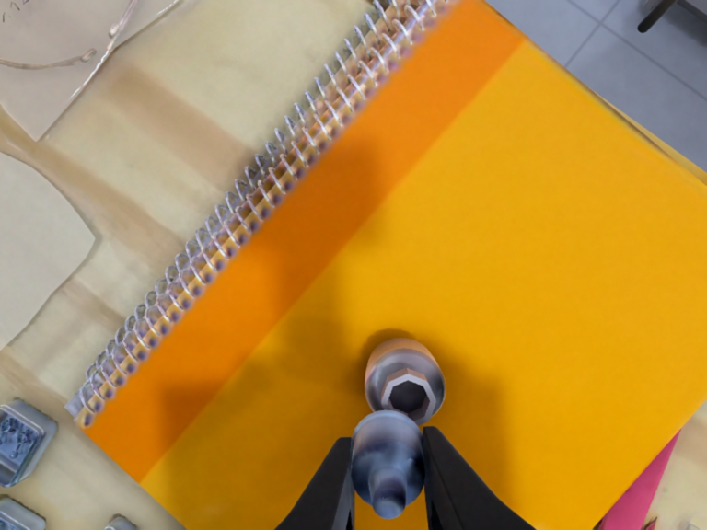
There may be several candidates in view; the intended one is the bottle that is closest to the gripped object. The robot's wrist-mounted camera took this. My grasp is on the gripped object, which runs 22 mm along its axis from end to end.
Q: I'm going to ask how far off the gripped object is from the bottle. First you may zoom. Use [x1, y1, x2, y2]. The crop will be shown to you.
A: [260, 320, 470, 530]
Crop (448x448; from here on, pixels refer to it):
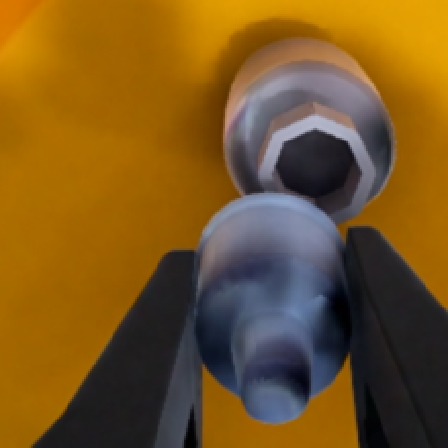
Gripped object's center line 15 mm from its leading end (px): (275, 350)

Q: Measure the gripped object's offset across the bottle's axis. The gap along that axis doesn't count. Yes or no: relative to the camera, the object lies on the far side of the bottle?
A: Yes

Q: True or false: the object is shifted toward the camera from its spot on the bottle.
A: False
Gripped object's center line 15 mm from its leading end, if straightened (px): (274, 319)
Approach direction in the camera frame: [0.06, 0.04, 1.00]
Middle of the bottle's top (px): (316, 173)

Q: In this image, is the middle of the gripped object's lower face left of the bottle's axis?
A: Yes

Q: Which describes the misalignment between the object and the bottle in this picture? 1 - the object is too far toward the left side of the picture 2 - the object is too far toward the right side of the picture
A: 1

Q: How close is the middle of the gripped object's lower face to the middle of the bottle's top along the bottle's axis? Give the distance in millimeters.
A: Can't tell exactly when looking along the axis: roughly 0 to 7 mm. A side view would help.
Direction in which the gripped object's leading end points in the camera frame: [0.06, -0.16, 0.99]
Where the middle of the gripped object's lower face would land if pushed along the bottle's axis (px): (272, 258)

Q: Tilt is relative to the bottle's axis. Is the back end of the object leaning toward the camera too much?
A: No

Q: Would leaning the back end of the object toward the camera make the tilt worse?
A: No
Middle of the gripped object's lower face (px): (273, 264)
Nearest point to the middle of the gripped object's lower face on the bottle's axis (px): (317, 177)
